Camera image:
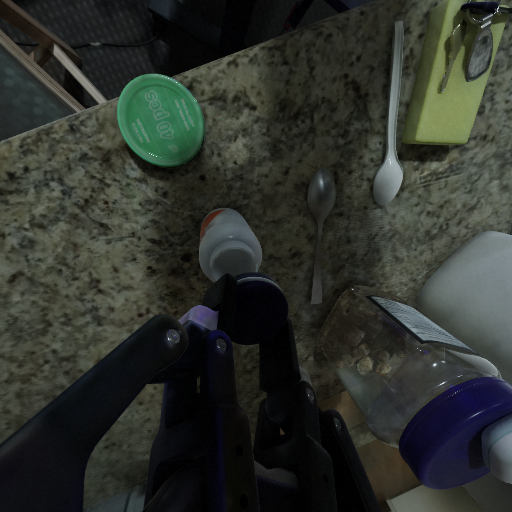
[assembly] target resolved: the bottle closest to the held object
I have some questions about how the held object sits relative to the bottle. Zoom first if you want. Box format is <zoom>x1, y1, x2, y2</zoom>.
<zoom>170, 230, 310, 370</zoom>
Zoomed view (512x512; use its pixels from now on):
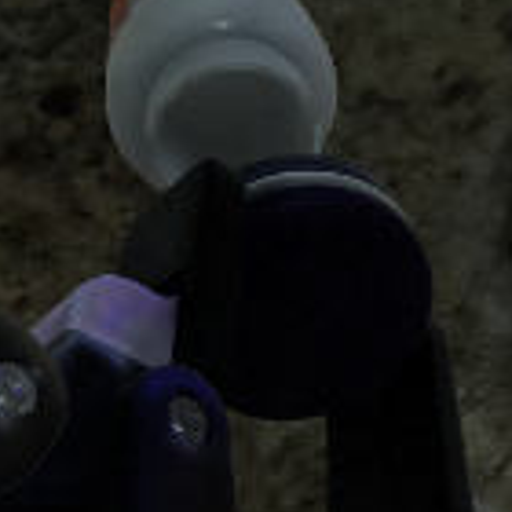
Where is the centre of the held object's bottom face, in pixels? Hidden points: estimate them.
(290, 264)
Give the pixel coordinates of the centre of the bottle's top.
(236, 144)
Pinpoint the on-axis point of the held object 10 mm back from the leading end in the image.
(301, 301)
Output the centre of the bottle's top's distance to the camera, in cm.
16.6 cm
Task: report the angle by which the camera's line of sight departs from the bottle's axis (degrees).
26
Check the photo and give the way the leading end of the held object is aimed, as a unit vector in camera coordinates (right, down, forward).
[-0.20, -0.38, 0.91]
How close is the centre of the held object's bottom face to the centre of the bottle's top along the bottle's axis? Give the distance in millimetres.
34.4 mm
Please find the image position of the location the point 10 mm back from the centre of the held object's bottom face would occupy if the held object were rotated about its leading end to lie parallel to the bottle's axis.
(301, 301)
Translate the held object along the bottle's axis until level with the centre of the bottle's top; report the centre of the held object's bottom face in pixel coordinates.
(260, 167)
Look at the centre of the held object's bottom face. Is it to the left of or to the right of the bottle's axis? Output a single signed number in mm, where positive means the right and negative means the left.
3.3
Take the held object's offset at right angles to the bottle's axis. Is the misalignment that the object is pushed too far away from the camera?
Yes
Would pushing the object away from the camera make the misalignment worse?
Yes
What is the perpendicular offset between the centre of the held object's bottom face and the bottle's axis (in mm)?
7.2
